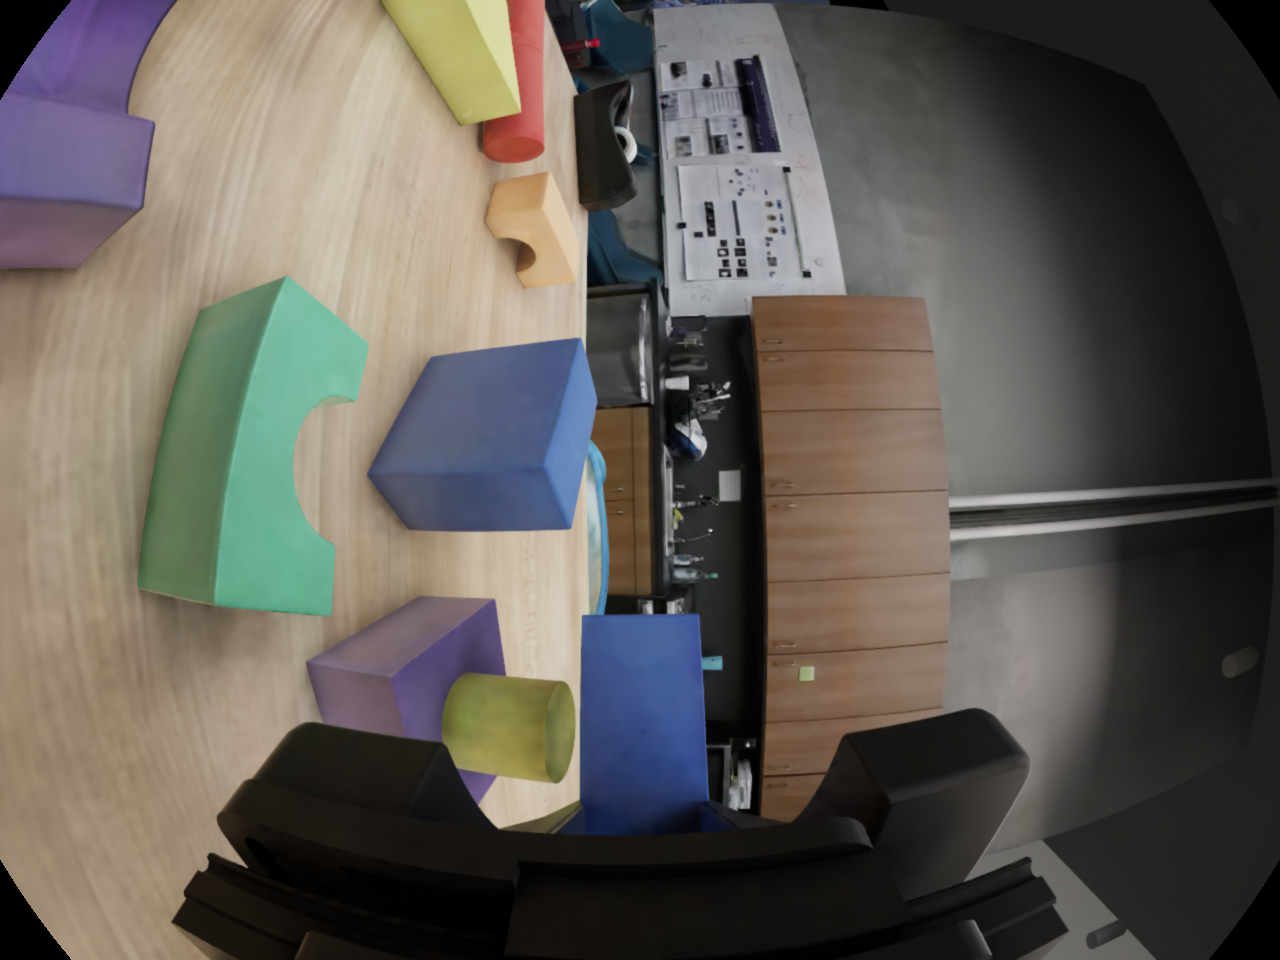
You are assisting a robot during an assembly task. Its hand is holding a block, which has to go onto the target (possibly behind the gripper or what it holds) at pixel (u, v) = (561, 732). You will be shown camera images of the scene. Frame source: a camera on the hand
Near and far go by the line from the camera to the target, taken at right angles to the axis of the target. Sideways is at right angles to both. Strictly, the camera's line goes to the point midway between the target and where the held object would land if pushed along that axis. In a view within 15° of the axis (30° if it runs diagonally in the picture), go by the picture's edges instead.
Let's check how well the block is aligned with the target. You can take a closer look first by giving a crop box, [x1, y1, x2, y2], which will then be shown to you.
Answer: [460, 580, 790, 910]
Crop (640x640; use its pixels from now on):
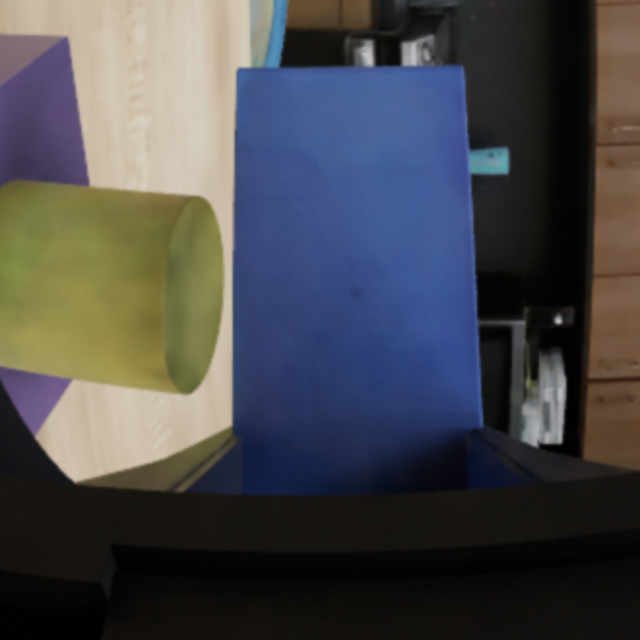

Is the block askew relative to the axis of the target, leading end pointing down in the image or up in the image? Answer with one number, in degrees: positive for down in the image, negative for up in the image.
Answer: 3

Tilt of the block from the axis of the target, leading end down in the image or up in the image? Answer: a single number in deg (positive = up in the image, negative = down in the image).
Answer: -3

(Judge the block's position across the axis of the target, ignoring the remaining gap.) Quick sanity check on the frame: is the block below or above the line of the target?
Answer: Below

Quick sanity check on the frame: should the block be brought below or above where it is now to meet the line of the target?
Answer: Above

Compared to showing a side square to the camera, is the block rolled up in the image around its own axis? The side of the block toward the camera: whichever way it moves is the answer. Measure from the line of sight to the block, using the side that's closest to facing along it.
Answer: Yes

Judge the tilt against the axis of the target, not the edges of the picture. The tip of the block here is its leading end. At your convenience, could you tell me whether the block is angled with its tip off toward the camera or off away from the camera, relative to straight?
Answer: Toward

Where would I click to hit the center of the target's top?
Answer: [196, 295]

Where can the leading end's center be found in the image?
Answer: [253, 310]

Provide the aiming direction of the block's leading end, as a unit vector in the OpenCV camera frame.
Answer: [-1.00, 0.01, -0.01]

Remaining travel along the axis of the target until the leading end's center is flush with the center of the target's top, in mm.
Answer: 10.2 mm

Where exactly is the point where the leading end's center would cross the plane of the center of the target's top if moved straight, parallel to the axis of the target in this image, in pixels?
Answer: [201, 306]
